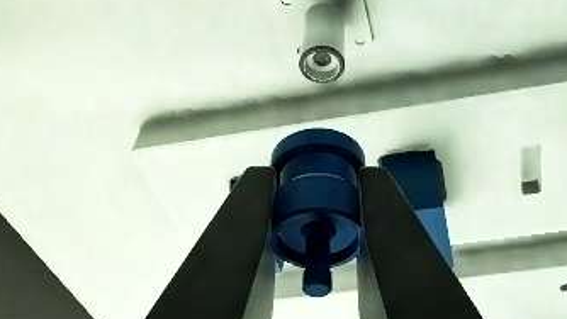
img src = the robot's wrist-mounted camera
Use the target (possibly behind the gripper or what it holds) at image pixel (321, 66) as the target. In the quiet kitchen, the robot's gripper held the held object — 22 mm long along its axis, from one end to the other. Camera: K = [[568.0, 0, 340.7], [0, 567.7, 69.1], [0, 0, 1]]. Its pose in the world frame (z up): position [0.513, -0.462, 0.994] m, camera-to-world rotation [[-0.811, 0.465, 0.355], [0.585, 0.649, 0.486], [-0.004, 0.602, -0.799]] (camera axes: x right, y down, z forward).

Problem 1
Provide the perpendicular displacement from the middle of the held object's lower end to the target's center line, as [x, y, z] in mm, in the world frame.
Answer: [-2.0, -2.7, 0.0]
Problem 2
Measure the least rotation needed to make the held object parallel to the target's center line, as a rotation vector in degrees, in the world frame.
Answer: [1, 1, 0]
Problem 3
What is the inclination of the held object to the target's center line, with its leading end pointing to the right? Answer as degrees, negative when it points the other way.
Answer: -1
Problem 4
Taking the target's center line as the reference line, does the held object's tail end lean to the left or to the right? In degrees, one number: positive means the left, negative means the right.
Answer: -1
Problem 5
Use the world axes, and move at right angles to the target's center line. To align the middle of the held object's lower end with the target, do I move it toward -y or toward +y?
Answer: -y
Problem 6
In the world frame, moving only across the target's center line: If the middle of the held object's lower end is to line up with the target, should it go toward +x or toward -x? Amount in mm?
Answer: -x, 2 mm
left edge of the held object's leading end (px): (270, 158)
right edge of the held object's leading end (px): (365, 161)
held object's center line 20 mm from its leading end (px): (316, 273)
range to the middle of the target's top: 10.3 cm
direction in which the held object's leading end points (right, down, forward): [-0.02, -0.61, 0.79]
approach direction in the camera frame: [0.00, -0.60, 0.80]
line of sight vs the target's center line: 37 deg
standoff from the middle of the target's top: 20 mm
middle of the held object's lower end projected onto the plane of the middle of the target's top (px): (322, 81)
